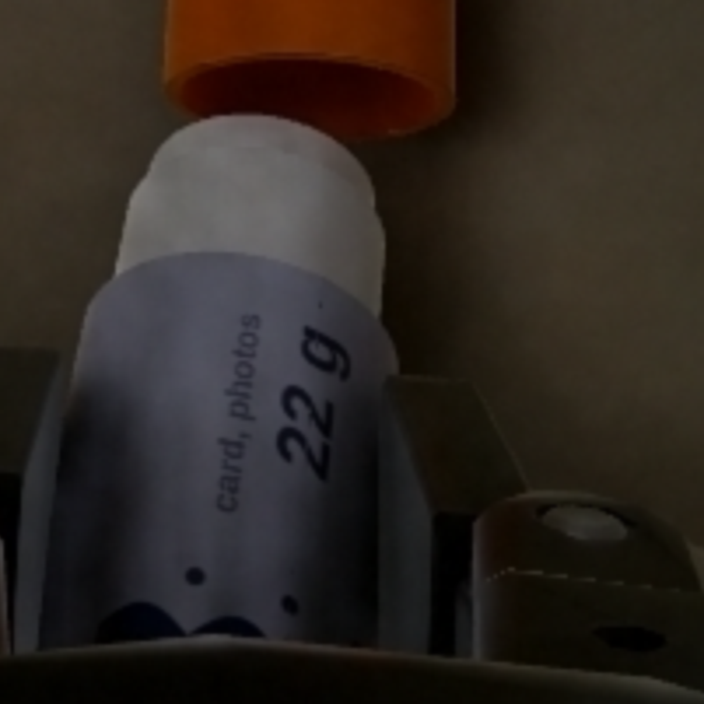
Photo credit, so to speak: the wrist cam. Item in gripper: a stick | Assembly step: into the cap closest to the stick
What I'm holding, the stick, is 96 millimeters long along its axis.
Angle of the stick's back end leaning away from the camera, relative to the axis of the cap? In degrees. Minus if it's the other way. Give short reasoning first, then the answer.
If it were straight, the stick would be seen about 75° from end-on
It's seen about 49° from end-on
Its back end leans 75 - 49 = 26° towards the camera, so its leading end points away from the camera
=> -26
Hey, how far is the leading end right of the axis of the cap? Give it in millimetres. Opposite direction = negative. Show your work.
Leading end at (259, 193), cap at (307, 100)
Gap along the axis ≈ 9.1 mm
Pushed straight in, it lands at (263, 98)
Its miss has a component of 44.5 px left
Scale that way ≈ 10.87 px/mm
Offset = 44.5 / 10.87 = 4.1 mm
=> -4.1
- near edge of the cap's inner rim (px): (310, 59)
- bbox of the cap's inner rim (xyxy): [178, 59, 438, 138]
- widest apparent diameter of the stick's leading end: 228 px
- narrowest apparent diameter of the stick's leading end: 149 px
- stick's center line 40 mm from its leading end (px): (206, 581)
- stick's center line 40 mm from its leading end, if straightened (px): (244, 655)
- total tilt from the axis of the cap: 27°
